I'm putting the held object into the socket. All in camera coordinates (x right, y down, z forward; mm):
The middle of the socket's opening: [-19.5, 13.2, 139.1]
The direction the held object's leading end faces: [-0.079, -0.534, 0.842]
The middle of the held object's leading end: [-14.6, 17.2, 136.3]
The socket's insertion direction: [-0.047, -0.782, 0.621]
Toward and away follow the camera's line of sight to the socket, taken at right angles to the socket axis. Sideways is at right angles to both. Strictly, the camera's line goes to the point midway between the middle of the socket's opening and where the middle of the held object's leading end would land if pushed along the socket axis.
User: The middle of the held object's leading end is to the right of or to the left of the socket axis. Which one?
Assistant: Right

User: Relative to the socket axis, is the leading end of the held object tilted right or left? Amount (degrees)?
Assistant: 0°

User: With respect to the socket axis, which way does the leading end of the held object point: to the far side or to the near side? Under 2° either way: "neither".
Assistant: Far side
